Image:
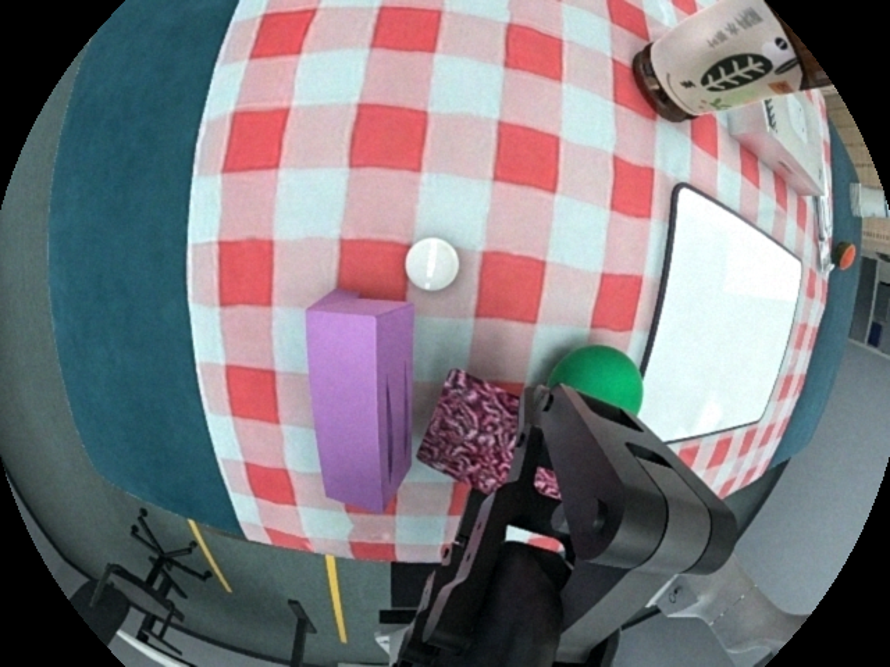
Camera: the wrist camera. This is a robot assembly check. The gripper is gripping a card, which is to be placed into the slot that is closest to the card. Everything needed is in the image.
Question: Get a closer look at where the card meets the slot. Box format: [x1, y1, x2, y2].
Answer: [310, 290, 540, 520]
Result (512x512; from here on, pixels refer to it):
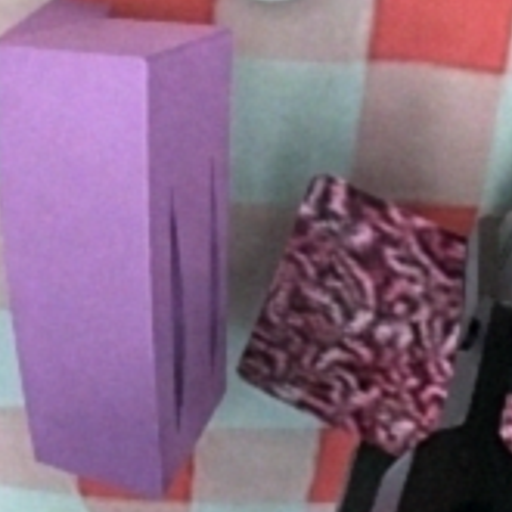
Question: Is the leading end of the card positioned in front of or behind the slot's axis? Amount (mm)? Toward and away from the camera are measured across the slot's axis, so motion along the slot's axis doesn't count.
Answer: Unclear from this view: probably between 5 mm in front and 6 mm behind. A closer look or another angle would help.
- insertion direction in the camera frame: [-0.97, -0.10, 0.22]
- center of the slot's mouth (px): [214, 270]
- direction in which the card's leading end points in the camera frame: [-0.89, -0.40, 0.23]
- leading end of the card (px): [273, 278]
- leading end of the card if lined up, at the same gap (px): [272, 280]
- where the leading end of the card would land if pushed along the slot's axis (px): [215, 268]
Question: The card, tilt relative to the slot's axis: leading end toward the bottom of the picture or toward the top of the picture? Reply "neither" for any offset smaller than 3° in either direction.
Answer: up
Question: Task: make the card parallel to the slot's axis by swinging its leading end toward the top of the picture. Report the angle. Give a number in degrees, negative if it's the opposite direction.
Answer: -18
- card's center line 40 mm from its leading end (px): [439, 358]
